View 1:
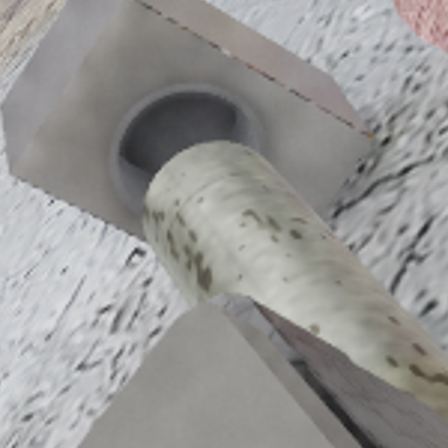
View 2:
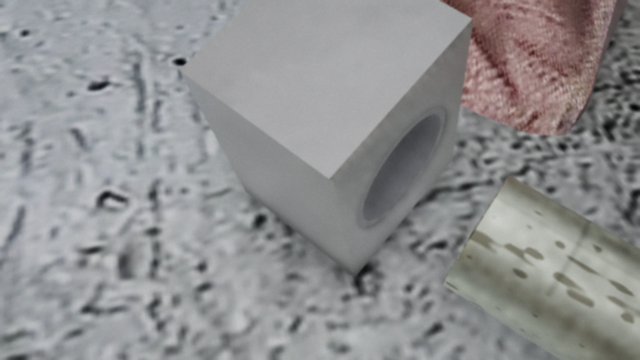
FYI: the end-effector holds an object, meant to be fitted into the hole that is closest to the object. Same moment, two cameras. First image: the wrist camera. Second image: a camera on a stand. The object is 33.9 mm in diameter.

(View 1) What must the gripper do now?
Swing the object's back end 7° left, pivoting on its leading end. Move the object 0.7 mm left and 3.4 mm to the near side. Then slide it straight in.
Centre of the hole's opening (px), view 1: [189, 157]
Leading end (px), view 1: [213, 209]
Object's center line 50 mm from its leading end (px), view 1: [280, 295]
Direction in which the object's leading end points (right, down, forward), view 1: [-0.40, -0.33, 0.85]
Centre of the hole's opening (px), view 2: [402, 168]
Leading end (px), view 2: [475, 229]
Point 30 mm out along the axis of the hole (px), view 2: [495, 231]
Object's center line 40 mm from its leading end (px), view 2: [617, 315]
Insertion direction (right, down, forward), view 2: [-0.75, -0.55, 0.36]
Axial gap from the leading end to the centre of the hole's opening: 25.4 mm
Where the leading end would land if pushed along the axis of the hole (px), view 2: [399, 177]
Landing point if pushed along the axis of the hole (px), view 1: [196, 168]
